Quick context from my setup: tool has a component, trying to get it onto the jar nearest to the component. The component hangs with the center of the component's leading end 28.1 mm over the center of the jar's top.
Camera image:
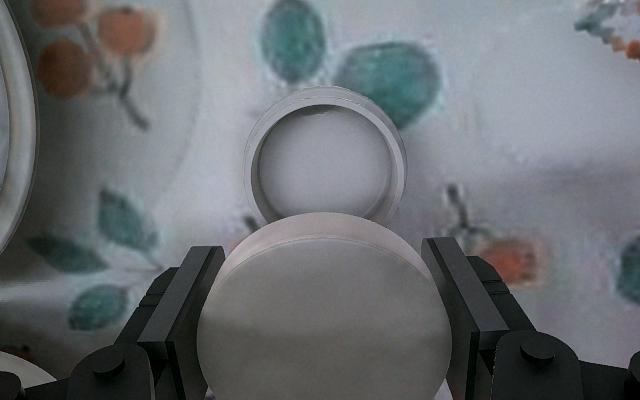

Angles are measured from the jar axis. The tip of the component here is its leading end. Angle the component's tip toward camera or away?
away

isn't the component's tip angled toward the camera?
yes

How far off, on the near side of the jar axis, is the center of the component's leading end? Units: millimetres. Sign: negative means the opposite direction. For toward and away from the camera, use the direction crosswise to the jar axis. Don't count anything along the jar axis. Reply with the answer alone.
-26.0

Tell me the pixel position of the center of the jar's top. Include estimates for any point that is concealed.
(323, 179)

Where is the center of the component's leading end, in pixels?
(324, 318)

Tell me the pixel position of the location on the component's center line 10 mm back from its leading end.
(323, 346)

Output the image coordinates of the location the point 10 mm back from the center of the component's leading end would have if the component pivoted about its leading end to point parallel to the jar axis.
(323, 341)

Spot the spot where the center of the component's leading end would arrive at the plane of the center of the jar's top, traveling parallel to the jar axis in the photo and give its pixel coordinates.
(325, 271)
